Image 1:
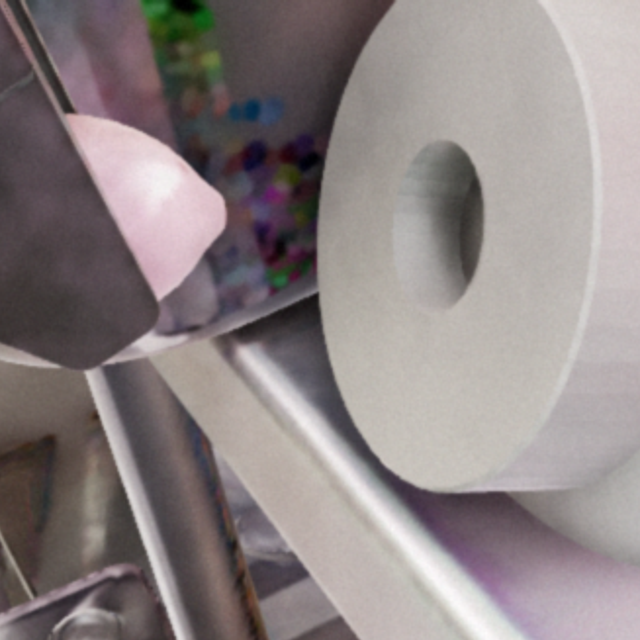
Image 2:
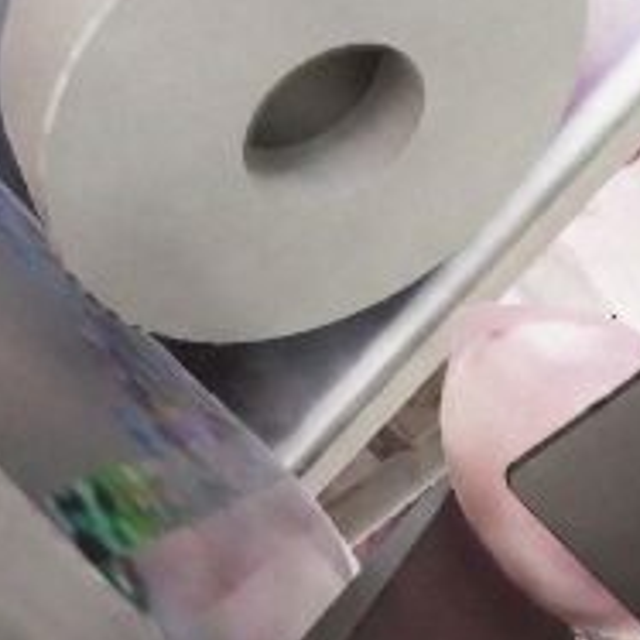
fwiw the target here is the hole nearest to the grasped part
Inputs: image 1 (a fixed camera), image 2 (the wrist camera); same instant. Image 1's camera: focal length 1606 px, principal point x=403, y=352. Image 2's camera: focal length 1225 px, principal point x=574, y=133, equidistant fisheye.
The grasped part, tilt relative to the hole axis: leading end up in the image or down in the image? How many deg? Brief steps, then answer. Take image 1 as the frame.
Leading end at x=223, y=212
10 mm back along its center line: x=137, y=217
If it were straight, that would be at x=139, y=206
The difference has a component of 11.9 px down in the image
At about 9.17 px/mm, that's 11.9 / 9.17 = 1.3 mm
Its rear end leans asin(1.3 / 10) = 7° that way, so its leading end points up in the image
So: 7 deg up

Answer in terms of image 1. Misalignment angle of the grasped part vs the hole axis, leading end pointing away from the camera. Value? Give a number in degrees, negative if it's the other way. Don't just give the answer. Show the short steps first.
If it were straight, the grasped part would be seen about 66° from end-on
It's seen about 69° from end-on
Its rear end leans 69 - 66 = 3° away from the camera, so its leading end points towards the camera
So: -3
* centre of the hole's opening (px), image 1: x=436, y=227
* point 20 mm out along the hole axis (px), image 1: x=287, y=216
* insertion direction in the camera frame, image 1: [0.86, 0.02, 0.51]
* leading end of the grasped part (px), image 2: x=469, y=314
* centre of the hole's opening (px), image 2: x=336, y=127
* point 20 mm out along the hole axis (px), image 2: x=428, y=254
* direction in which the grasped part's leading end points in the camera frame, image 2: [-0.61, -0.64, 0.46]
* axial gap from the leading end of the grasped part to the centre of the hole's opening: 27.8 mm
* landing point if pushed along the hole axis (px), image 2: x=335, y=130
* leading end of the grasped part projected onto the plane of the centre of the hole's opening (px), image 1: x=434, y=227
